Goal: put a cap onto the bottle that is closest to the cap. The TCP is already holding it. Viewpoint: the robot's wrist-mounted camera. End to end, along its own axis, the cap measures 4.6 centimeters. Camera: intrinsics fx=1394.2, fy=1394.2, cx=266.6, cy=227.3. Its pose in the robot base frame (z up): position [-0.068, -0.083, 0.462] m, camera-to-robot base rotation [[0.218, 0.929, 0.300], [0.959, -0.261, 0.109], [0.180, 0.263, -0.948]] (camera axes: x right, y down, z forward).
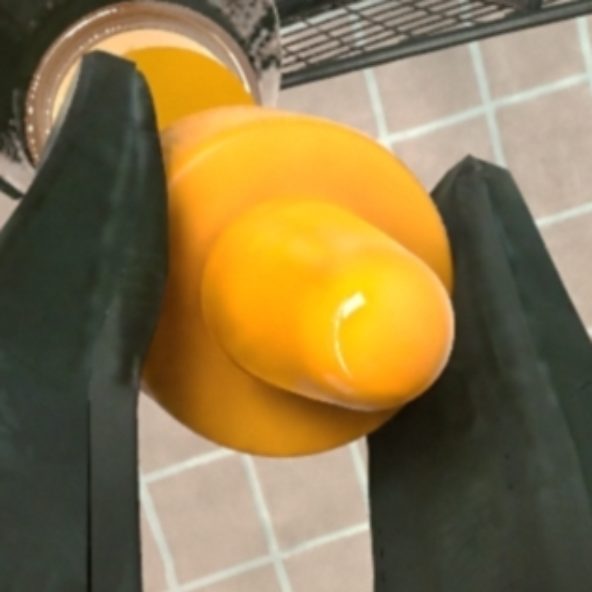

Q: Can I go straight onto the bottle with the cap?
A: No. Tilt the cap's back end 3° left and 10° toward the bottom of the picture, pivoting on its leading end. Move the cap 4 mm left and 5 mm toward the top of the picture. Then guide it straight on.

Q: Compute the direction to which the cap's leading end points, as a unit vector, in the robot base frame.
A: [0.16, -0.09, -0.98]

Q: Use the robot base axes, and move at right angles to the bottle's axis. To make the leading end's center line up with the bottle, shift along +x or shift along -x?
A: -x

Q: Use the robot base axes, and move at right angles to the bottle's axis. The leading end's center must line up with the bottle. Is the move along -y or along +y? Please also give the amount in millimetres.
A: -y, 3 mm

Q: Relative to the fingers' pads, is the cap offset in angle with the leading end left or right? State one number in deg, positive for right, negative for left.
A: 0

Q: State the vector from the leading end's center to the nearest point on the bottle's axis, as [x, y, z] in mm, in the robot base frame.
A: [-5.4, -3.2, 0.0]
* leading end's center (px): (243, 266)
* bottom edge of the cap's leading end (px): (250, 423)
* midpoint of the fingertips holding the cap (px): (276, 174)
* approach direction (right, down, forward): [-0.18, -0.26, 0.95]

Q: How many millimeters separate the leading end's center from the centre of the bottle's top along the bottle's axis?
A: Unclear from nearly end-on: probably 30 to 48 mm. A look from the side would help.
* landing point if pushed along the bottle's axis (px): (198, 185)
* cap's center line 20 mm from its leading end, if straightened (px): (281, 333)
